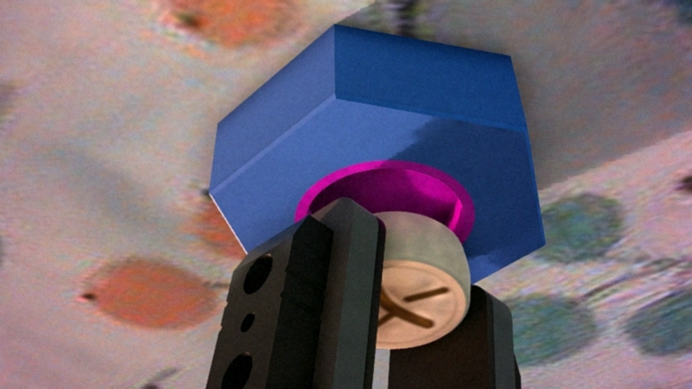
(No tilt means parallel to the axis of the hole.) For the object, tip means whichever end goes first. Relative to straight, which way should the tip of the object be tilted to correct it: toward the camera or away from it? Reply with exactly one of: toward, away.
toward
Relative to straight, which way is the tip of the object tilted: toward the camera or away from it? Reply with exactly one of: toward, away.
away
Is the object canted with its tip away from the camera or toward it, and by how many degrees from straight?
Tip away from the camera, 4°
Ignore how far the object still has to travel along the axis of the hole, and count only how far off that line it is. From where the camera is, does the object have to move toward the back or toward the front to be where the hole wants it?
front
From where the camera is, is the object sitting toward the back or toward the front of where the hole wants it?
back
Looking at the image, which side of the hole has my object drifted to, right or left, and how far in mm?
Right, 0.8 mm
